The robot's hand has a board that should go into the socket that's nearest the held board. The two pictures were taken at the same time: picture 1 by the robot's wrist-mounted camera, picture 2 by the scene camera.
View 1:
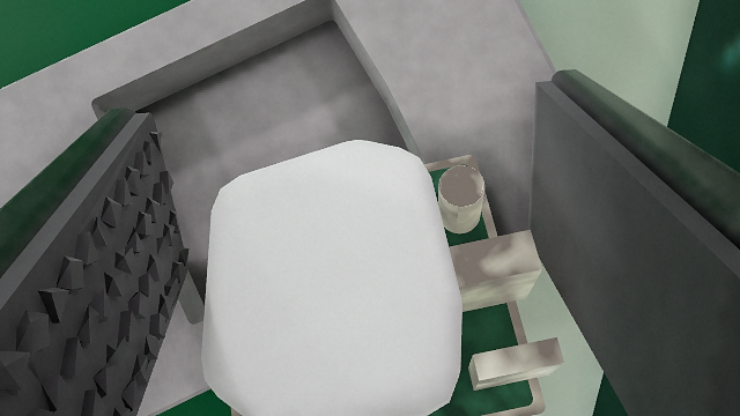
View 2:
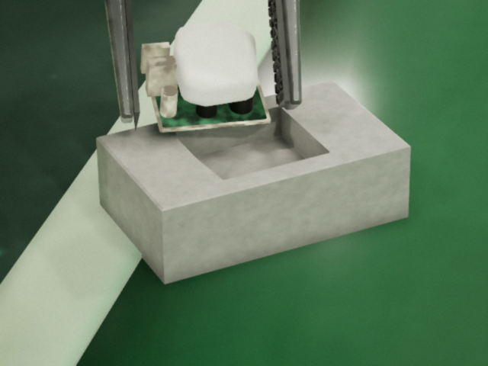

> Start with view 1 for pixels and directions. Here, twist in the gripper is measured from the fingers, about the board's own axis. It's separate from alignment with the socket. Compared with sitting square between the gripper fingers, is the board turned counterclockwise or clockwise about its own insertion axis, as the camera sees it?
Counterclockwise
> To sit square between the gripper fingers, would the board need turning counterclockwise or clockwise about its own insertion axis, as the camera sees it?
Clockwise
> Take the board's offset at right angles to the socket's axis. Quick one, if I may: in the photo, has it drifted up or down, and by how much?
Down, 23.6 mm
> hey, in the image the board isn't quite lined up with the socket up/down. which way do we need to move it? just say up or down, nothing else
up
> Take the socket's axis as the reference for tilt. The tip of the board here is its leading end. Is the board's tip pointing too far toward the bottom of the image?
Yes
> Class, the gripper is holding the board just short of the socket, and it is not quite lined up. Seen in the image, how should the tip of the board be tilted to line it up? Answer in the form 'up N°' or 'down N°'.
up 16°
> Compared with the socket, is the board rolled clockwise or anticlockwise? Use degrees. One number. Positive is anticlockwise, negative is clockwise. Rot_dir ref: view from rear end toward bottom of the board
-14
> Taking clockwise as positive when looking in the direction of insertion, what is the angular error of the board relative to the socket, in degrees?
14°
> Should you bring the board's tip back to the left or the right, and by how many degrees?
The left, 5°
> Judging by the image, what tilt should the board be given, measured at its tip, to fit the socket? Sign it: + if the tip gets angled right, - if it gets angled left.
-5°
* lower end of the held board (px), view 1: x=371, y=304
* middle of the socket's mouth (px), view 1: x=265, y=151
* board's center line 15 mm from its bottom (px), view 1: x=358, y=277
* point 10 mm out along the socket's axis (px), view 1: x=254, y=139
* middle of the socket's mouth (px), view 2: x=250, y=142
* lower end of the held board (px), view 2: x=203, y=93
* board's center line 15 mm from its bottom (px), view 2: x=206, y=63
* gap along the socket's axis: 7.9 mm
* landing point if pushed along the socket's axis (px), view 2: x=204, y=112
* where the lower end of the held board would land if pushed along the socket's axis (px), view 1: x=371, y=301
